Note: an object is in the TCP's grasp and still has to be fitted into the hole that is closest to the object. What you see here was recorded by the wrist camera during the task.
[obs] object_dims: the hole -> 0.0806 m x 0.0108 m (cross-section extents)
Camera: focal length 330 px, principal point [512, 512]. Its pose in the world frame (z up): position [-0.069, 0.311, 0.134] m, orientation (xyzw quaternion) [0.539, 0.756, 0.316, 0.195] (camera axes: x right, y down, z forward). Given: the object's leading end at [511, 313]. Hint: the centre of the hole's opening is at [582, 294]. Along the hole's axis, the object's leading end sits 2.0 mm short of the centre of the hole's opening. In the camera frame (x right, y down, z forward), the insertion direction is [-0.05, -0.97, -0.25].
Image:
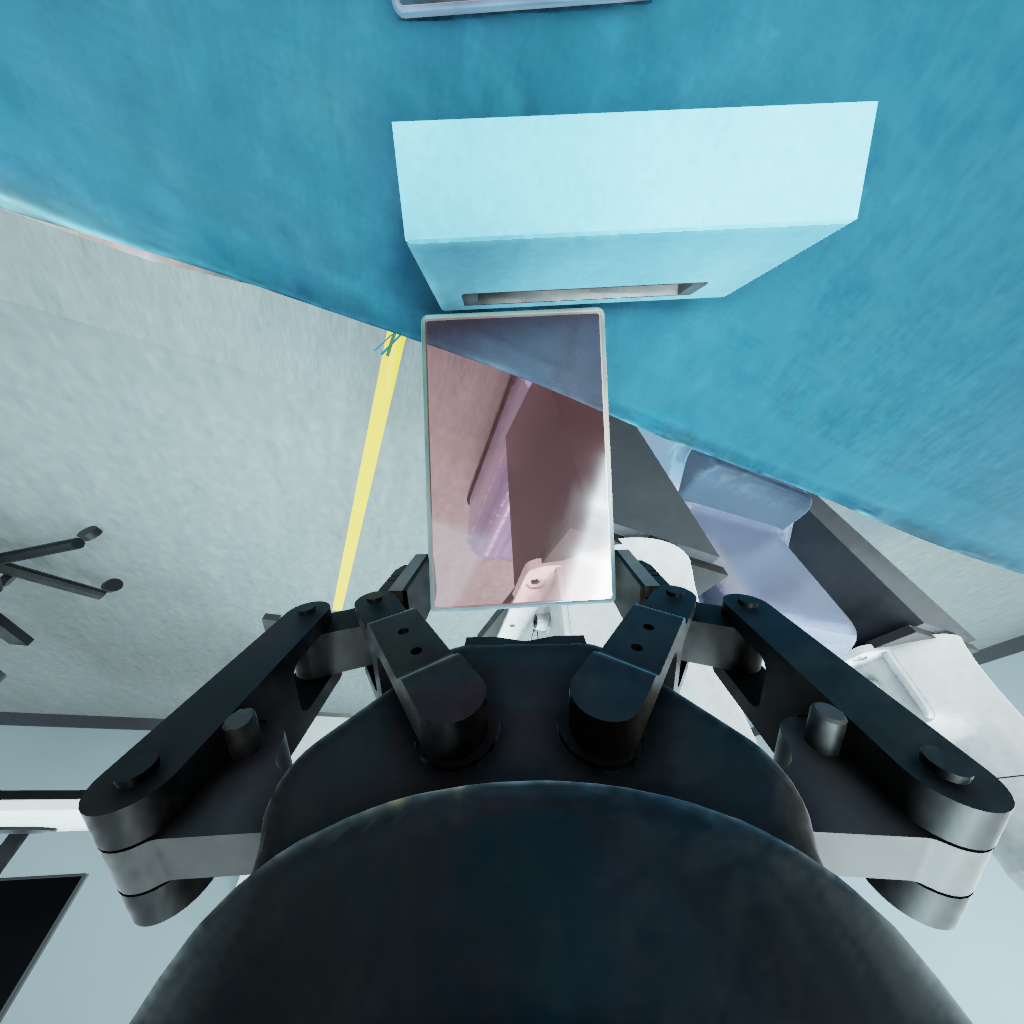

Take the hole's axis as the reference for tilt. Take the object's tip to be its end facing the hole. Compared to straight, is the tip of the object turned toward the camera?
No
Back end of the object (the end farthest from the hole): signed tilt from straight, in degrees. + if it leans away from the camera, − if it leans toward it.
-11°
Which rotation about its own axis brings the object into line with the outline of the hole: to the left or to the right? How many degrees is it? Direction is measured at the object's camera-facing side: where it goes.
2° right
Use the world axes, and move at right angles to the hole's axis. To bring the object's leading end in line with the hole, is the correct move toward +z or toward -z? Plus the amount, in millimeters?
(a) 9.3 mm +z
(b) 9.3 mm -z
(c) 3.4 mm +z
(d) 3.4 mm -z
a
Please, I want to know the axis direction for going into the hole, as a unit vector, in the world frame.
[-0.81, -0.33, -0.48]
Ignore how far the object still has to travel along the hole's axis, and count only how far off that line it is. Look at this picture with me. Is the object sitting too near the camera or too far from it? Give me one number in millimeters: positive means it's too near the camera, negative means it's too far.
-7.0 mm
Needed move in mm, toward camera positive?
7.0 mm
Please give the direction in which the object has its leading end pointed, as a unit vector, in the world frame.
[-0.71, -0.27, -0.65]
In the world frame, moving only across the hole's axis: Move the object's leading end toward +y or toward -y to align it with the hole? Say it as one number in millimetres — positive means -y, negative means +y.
-23.3
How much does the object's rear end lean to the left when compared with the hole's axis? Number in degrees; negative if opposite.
-1
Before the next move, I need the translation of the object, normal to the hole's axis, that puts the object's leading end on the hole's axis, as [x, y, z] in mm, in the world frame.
[-14.9, 23.3, 9.3]
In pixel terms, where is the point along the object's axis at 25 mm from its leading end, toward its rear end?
[513, 374]
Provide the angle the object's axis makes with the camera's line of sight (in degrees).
62
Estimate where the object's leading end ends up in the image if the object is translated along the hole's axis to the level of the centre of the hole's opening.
[511, 307]
